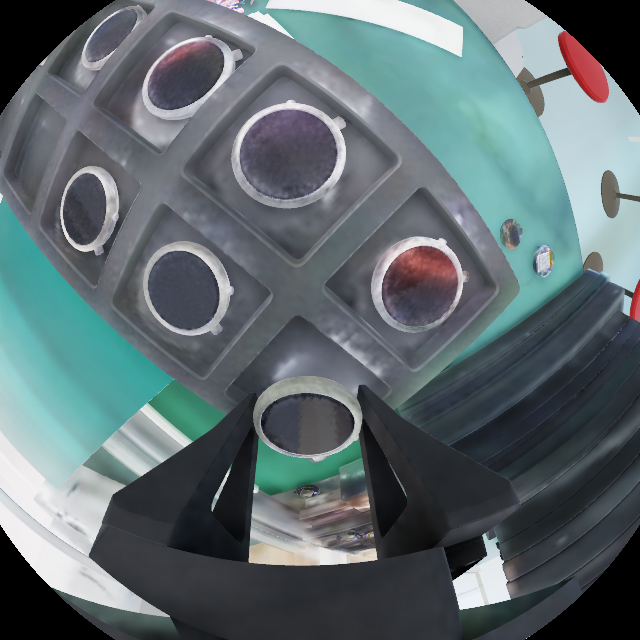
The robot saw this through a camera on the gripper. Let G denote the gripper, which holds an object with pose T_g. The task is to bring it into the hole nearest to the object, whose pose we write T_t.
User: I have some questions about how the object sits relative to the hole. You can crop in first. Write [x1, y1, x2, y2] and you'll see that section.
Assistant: [170, 260, 440, 530]
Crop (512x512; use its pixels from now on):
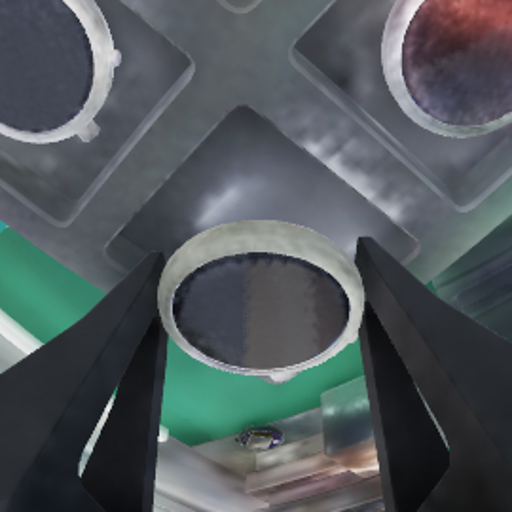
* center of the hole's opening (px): (260, 256)
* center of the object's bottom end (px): (261, 293)
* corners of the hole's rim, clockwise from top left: (241, 98), (426, 247), (274, 359), (97, 254)
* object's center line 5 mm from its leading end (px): (260, 309)
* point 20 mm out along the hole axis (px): (260, 311)
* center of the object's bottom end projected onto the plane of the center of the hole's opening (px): (261, 241)
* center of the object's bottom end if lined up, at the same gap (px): (260, 309)
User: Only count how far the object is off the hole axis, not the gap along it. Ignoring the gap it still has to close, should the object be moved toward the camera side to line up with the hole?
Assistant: No
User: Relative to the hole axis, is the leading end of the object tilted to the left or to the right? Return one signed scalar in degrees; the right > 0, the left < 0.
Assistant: 1
